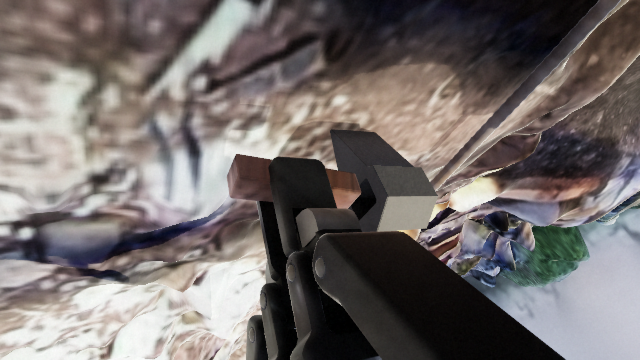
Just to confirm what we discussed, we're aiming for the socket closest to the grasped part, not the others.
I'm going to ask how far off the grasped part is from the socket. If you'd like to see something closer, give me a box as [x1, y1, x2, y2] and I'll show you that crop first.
[180, 0, 500, 320]
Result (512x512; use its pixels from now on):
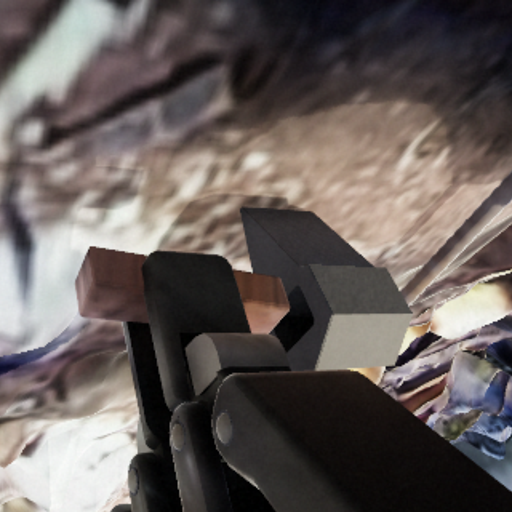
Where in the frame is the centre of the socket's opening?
(291, 319)
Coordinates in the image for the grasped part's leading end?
(275, 308)
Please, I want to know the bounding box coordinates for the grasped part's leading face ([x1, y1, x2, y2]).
[257, 277, 294, 338]
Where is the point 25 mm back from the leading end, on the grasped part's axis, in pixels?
(190, 298)
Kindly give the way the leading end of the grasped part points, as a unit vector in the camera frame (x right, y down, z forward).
[0.87, 0.11, 0.47]
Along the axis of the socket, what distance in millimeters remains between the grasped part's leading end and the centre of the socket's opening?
22.8 mm
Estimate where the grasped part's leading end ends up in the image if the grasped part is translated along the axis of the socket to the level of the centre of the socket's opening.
(338, 307)
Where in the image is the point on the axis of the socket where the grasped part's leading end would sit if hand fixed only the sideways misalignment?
(231, 320)
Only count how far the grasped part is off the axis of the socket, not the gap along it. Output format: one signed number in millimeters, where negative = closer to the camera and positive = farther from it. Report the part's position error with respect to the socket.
-21.3
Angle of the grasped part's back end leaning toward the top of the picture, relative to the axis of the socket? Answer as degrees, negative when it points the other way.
6
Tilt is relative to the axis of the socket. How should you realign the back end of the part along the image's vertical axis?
Tilt it down
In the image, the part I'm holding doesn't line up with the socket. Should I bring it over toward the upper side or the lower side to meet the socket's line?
lower
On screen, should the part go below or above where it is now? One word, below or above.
below
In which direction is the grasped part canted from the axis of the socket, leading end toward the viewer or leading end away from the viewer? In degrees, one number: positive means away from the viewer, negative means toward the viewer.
-4
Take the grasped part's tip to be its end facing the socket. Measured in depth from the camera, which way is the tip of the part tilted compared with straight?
Toward the camera
